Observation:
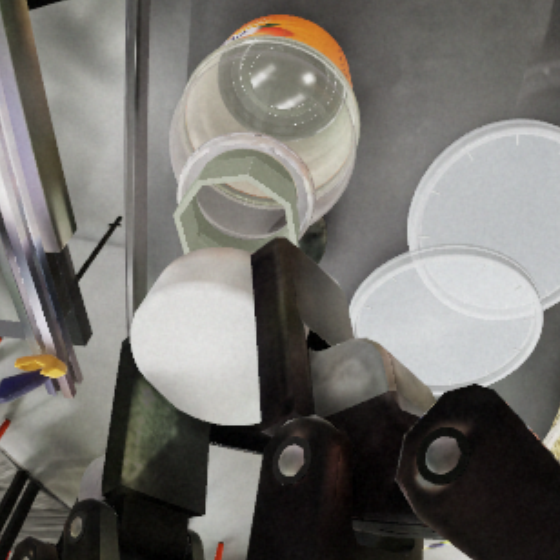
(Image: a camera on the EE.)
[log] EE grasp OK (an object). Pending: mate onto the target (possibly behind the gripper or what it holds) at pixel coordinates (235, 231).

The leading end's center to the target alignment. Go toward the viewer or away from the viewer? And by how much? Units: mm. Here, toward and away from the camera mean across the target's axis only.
Toward, 8 mm
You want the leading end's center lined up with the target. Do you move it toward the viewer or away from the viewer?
Toward
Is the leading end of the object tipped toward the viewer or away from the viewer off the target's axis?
Away
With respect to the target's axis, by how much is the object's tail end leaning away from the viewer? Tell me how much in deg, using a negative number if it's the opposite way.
-3.7
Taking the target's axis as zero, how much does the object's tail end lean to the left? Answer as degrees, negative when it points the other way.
6.5
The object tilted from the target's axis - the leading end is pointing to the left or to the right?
Right
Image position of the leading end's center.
(231, 321)
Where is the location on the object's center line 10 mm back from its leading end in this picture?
(217, 350)
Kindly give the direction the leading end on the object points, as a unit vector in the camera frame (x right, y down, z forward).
[0.34, -0.50, 0.80]
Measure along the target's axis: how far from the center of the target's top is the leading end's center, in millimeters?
20 mm
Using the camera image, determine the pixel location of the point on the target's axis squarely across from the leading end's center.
(218, 284)
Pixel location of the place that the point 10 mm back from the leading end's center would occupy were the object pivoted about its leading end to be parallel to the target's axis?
(222, 354)
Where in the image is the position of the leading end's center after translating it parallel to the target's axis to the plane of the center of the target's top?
(246, 265)
